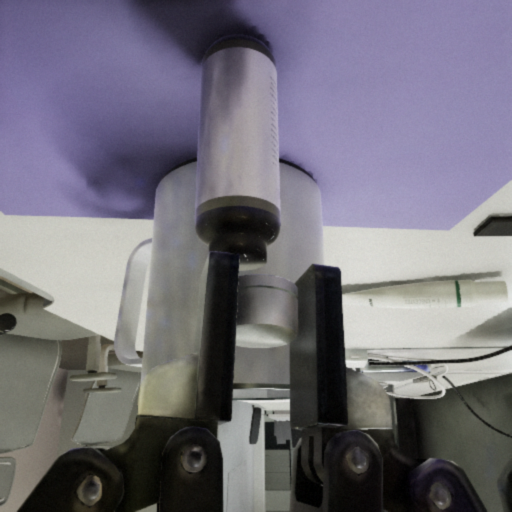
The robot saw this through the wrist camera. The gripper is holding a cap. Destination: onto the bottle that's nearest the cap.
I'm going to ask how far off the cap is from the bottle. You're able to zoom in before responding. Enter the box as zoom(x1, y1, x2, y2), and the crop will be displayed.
zoom(200, 230, 370, 400)
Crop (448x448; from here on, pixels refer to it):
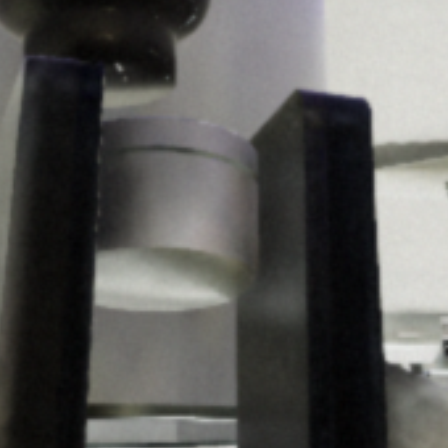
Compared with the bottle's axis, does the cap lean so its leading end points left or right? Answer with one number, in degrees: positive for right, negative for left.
+1
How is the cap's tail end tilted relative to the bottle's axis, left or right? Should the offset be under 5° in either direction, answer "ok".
ok
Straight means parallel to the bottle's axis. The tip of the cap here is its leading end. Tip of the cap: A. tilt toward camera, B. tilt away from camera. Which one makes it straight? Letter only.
A
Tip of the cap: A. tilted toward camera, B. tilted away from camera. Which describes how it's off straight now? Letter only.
B
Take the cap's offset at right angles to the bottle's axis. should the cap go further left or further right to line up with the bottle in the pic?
further left
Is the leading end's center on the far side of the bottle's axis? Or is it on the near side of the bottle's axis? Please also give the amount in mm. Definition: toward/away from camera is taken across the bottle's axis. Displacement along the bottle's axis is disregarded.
Far side, 3.3 mm
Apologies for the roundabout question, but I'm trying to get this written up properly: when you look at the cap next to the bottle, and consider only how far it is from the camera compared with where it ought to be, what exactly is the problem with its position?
It's too far from the camera
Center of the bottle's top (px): (98, 83)
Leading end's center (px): (154, 158)
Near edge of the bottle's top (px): (97, 56)
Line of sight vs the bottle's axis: 71°
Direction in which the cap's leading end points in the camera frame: [0.01, -0.89, 0.46]
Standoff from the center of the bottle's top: 7.1 mm
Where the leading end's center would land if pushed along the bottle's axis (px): (154, 94)
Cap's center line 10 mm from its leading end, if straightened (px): (155, 253)
